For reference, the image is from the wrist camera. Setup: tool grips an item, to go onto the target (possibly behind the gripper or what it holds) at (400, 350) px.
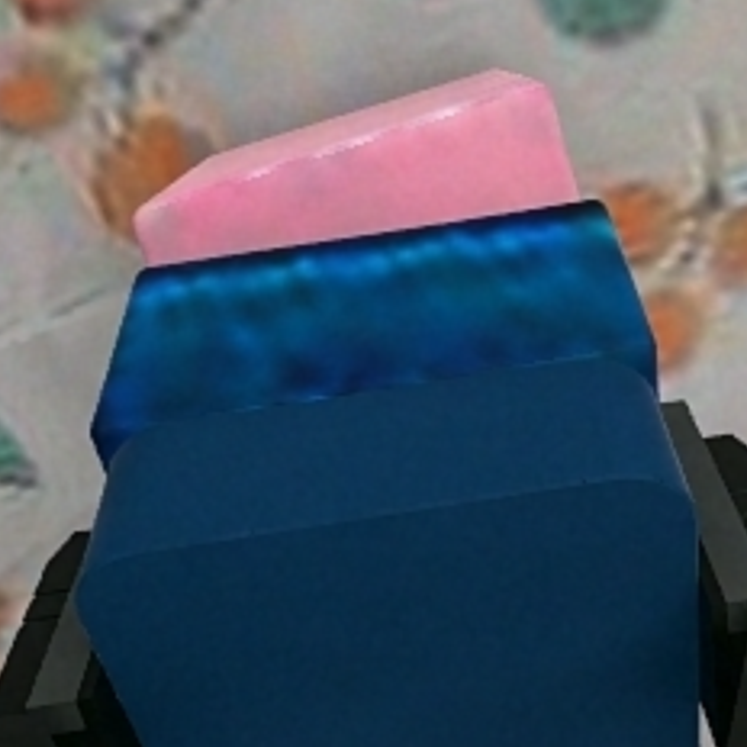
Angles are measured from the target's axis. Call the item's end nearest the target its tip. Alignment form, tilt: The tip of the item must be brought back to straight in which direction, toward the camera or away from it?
The tip must be brought back 21.5° away from the camera.
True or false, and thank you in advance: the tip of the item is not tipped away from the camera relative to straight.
True
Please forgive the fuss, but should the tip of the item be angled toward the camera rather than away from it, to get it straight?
No
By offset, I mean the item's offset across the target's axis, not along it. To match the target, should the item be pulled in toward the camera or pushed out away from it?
Pulled in
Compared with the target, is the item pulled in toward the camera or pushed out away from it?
Pushed out
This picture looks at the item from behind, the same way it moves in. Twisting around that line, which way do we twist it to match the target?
Counterclockwise.
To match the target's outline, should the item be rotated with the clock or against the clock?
against
